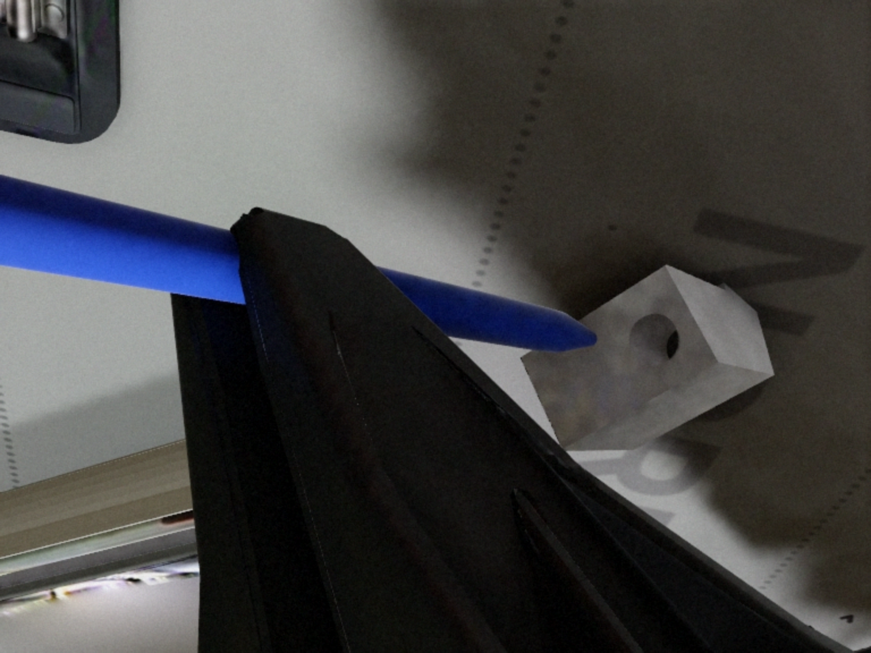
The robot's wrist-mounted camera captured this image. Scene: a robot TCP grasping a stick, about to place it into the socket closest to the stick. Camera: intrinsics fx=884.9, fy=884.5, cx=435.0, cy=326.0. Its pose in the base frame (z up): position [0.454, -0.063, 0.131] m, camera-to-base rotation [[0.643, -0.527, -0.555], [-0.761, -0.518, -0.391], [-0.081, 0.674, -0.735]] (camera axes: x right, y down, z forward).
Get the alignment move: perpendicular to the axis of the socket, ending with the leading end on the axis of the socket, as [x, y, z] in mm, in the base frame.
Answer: [6.9, -2.8, 2.5]
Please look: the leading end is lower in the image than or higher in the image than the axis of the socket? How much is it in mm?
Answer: lower, 2.1 mm
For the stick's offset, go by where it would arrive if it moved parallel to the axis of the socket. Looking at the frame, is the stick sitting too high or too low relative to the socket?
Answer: Too low
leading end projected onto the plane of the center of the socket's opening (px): (607, 342)
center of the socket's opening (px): (653, 339)
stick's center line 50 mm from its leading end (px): (396, 300)
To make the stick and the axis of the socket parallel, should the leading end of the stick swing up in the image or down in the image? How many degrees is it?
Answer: 0°
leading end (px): (593, 339)
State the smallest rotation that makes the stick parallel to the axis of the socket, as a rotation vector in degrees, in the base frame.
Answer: [0, 0, 0]
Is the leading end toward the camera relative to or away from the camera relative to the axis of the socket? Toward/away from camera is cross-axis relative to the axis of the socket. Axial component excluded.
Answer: away
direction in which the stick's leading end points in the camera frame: [0.59, 0.10, 0.80]
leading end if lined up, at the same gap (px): (640, 336)
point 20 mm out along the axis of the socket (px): (598, 326)
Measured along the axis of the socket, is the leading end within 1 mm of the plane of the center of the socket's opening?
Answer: no
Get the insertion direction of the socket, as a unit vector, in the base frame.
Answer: [-0.13, -0.81, -0.57]
